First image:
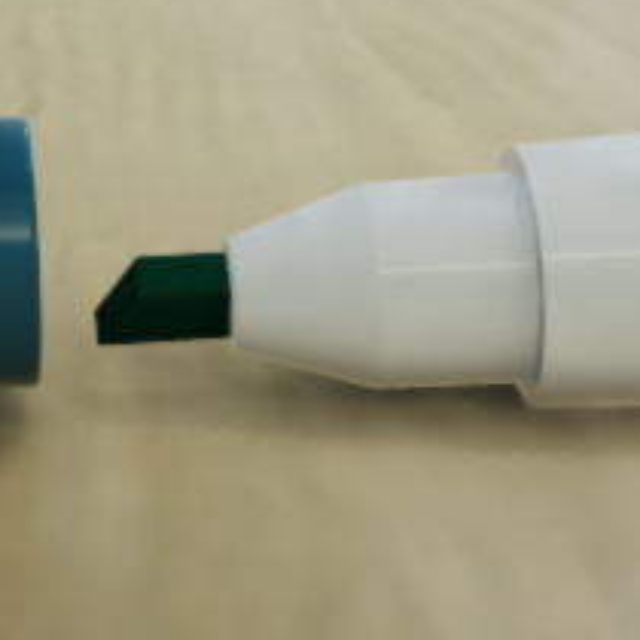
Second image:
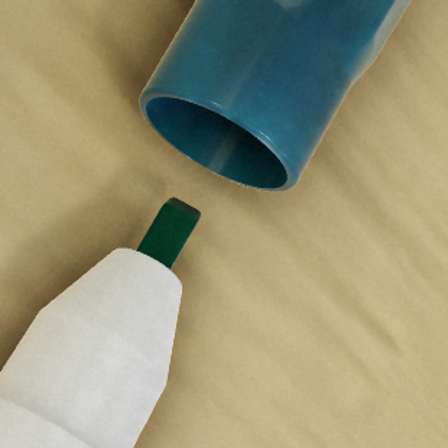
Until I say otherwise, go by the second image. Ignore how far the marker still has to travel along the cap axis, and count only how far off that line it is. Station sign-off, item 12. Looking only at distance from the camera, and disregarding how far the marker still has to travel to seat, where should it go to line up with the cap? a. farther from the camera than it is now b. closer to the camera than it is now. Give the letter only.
b

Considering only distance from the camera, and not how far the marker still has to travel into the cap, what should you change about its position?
Move it closer to the camera

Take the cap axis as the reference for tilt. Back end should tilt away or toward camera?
away
